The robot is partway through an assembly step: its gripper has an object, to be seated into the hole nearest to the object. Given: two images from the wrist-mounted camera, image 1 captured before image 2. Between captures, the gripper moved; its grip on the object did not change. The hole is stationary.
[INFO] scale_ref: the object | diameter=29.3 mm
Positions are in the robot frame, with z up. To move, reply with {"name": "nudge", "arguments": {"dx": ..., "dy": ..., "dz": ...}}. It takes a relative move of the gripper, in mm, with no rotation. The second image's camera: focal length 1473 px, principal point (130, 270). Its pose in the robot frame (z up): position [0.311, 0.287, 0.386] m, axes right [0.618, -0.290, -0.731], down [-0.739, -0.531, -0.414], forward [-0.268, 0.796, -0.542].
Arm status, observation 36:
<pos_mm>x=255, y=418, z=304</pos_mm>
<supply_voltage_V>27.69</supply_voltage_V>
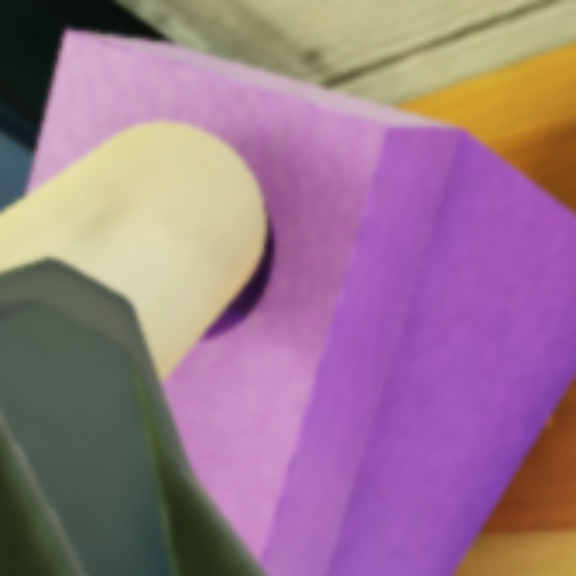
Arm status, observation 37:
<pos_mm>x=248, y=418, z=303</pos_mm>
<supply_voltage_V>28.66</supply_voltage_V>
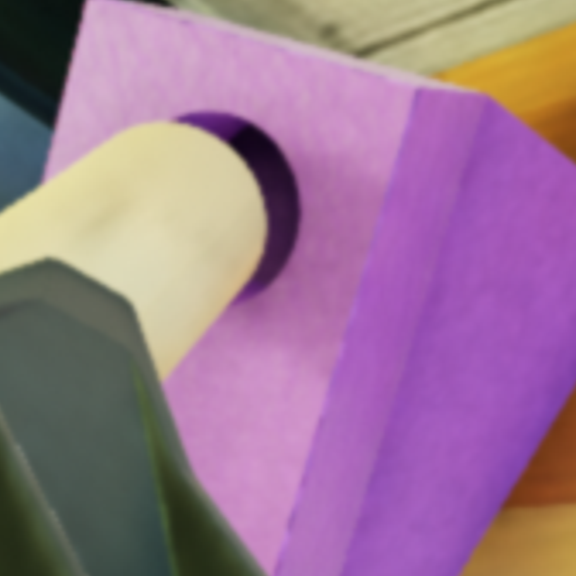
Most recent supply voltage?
28.66 V
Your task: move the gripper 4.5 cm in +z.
{"name": "nudge", "arguments": {"dx": 0, "dy": 0, "dz": 45}}
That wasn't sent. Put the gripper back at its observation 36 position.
{"name": "nudge", "arguments": {"dx": 7, "dy": 0, "dz": 1}}
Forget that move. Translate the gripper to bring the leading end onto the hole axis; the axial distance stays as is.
{"name": "nudge", "arguments": {"dx": 1, "dy": -1, "dz": 0}}
